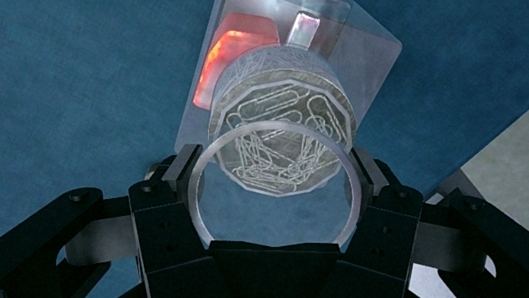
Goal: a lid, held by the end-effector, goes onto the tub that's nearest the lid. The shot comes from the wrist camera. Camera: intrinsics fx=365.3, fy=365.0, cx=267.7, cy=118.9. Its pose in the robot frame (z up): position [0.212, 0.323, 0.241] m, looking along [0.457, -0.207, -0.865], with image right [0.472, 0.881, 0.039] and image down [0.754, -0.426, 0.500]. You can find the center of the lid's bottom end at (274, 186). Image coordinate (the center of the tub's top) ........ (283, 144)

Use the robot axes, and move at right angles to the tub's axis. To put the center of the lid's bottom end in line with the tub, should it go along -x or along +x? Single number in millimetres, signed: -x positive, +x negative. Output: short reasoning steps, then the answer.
Move right ≈ 5.2 mm, along [0.38, 0.92, 0.00]
Move to the far side ≈ -11.9 mm, along [0.92, -0.38, 0.00]
x: 5.2 × 0.38 + -11.9 × 0.92 = -9.0 mm
Final answer: 9.0

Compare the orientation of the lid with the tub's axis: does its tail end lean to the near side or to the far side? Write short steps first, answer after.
If it were straight, the lid would be seen about 41° from end-on
It's seen about 29° from end-on
Its tail end leans 41 - 29 = 12° to the near side, so its leading end points to the far side
Final answer: near side

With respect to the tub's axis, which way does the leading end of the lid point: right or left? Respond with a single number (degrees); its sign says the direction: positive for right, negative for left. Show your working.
Leading end at (274, 186)
10 mm back along its center line: (274, 200)
If it were straight, that would be at (275, 204)
The difference has a component of 1.1 px left
At about 2.79 px/mm, that's 1.1 / 2.79 = 0.4 mm
Its tail end leans asin(0.4 / 10) = 2° that way, so its leading end points right
Final answer: 2

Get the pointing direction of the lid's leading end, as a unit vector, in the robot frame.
[0.20, -0.04, -0.98]

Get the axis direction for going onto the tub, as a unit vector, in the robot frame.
[0.00, 0.00, -1.00]

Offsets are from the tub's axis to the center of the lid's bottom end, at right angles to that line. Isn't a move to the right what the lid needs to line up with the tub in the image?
Yes

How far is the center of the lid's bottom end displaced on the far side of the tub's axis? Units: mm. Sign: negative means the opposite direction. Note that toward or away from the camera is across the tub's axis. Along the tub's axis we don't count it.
11.9

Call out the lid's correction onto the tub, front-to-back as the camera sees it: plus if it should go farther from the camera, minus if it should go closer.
-11.9 mm

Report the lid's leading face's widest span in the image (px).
160 px

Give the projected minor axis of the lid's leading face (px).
141 px

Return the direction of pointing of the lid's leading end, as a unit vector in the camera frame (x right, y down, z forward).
[0.02, -0.33, 0.95]

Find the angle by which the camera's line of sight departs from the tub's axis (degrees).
34°

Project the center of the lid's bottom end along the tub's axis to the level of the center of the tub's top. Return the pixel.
(273, 169)

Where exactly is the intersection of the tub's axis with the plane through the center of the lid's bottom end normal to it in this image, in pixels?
(285, 159)
